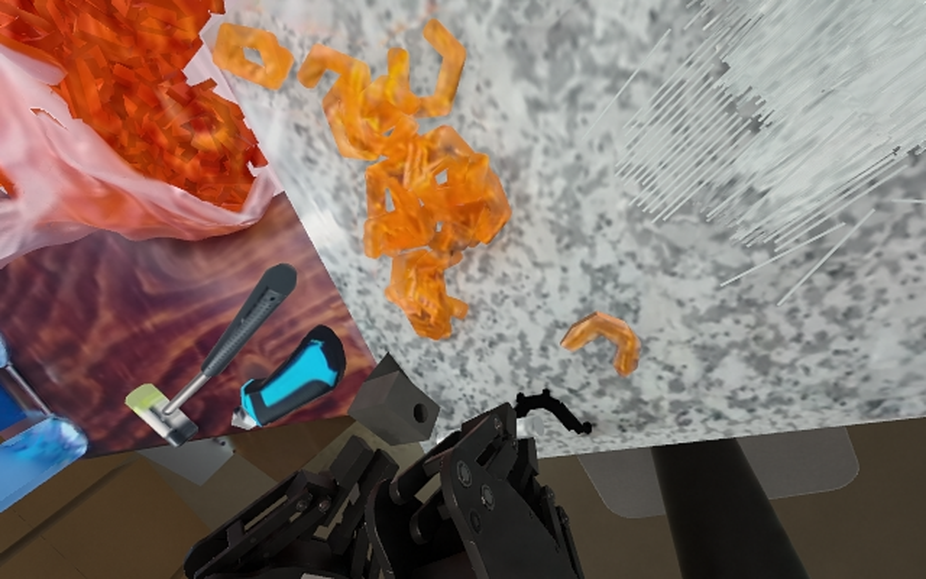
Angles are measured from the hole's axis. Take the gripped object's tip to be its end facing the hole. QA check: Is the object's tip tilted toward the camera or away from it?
The tip is tilted 2° toward the camera.

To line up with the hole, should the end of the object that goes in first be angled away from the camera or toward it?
away

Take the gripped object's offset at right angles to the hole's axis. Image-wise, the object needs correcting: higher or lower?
Higher

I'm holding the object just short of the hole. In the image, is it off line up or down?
down

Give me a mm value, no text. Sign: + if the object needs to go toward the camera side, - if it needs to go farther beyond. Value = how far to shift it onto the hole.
-3.2
